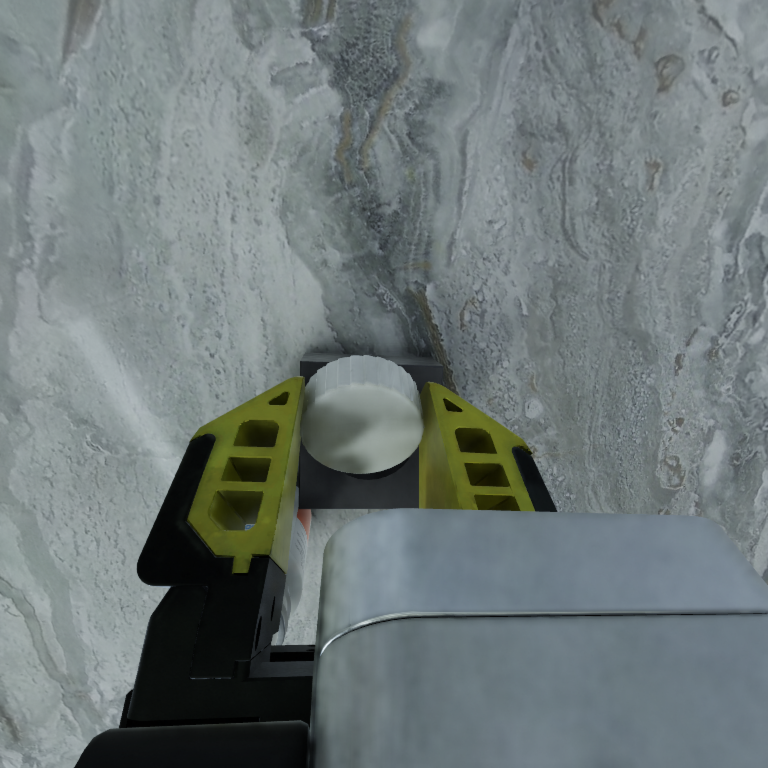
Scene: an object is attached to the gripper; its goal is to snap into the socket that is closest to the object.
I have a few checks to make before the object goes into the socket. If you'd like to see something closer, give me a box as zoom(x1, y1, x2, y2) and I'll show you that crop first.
zoom(150, 160, 520, 530)
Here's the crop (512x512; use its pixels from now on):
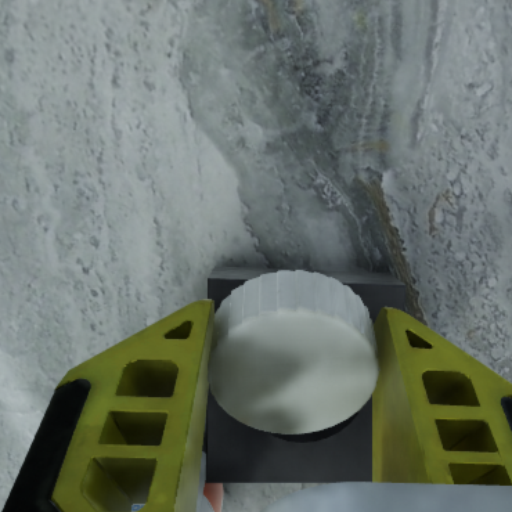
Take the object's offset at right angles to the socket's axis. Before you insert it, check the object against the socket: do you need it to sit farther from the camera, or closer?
Farther
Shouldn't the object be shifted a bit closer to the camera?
No
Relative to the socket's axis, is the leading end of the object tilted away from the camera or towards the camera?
Towards
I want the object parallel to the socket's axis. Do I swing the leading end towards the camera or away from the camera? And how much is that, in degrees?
Away, 24°
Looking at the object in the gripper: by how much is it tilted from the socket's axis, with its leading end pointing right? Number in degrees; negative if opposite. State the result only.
6
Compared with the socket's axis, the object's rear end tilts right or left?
Left
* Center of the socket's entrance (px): (304, 381)
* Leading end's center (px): (292, 337)
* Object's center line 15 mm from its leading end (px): (294, 377)
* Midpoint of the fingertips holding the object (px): (296, 313)
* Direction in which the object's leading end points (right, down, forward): [-0.06, -0.60, 0.79]
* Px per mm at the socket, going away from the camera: 2.9
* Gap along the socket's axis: 32.8 mm
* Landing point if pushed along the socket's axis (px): (287, 309)
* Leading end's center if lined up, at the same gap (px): (313, 422)
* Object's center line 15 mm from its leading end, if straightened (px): (295, 353)
